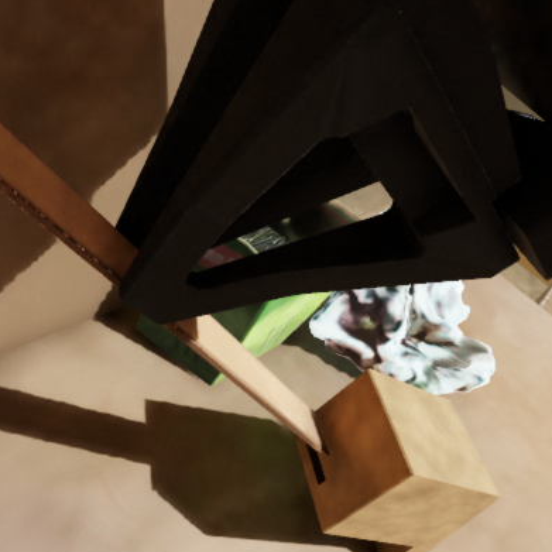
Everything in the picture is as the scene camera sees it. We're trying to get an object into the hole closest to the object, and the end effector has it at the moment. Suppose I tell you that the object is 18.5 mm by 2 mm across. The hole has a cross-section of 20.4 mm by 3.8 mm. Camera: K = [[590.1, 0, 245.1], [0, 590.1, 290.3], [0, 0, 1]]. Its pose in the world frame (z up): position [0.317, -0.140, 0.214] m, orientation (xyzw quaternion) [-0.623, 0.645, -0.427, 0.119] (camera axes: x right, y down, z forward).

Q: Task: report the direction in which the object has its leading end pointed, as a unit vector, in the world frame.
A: [-0.02, -0.81, -0.59]

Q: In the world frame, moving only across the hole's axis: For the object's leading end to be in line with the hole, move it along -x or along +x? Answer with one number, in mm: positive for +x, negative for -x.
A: -3.8

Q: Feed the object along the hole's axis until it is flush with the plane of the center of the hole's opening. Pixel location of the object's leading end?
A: [326, 436]

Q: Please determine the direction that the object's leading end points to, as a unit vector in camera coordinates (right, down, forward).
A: [0.51, 0.54, 0.67]

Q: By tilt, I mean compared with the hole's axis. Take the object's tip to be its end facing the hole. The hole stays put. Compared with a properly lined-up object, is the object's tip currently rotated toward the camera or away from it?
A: The tip is rotated 15° away from the camera.

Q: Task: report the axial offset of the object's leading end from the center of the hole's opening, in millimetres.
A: 3.4 mm

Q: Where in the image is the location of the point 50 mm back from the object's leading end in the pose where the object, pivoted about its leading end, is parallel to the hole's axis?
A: [207, 402]

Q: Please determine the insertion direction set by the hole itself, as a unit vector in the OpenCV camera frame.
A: [0.76, 0.33, 0.56]

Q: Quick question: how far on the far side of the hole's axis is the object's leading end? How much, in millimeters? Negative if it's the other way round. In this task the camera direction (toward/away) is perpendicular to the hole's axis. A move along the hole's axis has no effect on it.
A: -3.7

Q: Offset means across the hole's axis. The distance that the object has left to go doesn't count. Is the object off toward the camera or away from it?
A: toward

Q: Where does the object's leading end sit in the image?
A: [319, 434]

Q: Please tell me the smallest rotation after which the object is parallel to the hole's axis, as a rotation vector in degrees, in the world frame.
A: [-20, 0, 1]

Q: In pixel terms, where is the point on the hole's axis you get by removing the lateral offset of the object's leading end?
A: [307, 455]

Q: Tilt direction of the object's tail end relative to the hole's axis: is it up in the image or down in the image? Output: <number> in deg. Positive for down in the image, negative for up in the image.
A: -13

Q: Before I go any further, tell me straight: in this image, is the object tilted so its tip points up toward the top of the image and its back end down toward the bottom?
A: No

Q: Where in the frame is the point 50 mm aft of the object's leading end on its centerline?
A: [248, 371]

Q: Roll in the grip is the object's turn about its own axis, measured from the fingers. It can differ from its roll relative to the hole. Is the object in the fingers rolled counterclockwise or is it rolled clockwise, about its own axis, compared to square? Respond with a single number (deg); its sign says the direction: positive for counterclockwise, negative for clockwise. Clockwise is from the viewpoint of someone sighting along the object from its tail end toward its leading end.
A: -1

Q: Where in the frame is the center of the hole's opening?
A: [314, 456]

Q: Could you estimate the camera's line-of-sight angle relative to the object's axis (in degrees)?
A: 33°
